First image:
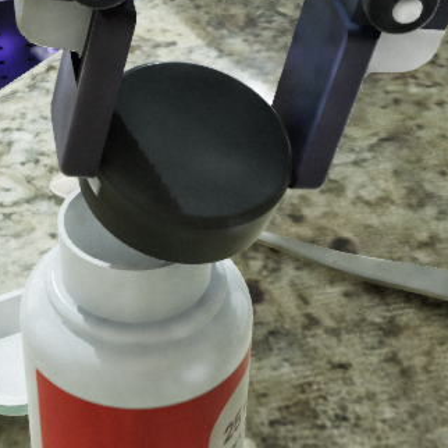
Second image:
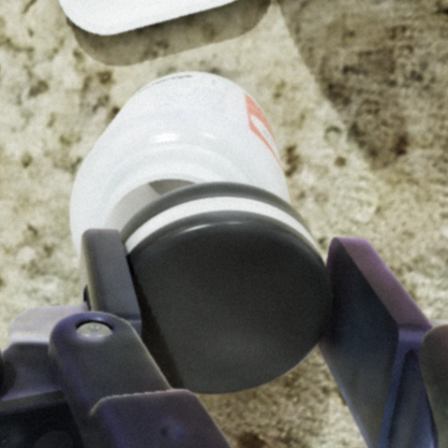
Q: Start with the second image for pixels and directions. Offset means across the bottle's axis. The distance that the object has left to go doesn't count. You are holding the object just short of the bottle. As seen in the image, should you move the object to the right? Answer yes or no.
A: No

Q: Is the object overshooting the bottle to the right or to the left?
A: right

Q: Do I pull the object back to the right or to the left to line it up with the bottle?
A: left

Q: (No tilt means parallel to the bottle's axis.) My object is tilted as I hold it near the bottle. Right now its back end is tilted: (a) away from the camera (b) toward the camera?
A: a

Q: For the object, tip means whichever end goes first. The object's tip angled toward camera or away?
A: toward

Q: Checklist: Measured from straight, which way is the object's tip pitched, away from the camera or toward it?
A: The tip is pitched 17° toward the camera.

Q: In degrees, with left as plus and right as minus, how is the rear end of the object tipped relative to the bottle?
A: -10°
